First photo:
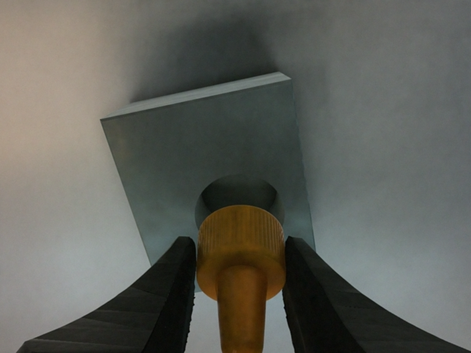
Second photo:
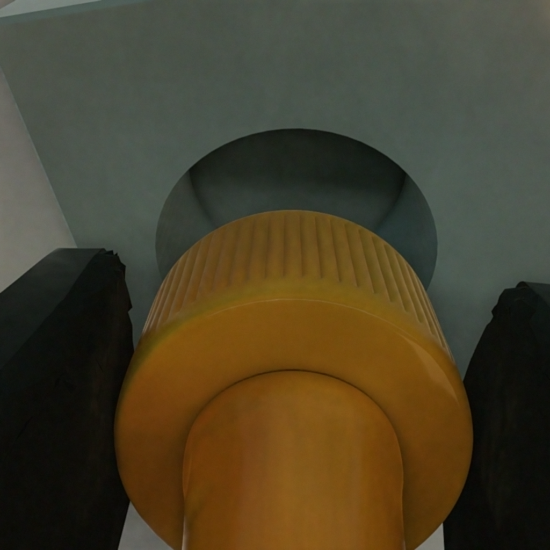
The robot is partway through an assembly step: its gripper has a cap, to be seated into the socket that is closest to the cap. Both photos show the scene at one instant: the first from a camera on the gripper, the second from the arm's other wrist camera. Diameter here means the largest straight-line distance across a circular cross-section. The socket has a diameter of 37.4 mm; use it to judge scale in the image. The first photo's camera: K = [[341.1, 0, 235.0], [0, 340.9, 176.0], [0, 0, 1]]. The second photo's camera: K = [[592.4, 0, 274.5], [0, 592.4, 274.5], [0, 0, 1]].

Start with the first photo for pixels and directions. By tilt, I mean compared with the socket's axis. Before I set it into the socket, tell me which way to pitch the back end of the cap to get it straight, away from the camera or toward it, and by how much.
Toward the camera by 15°
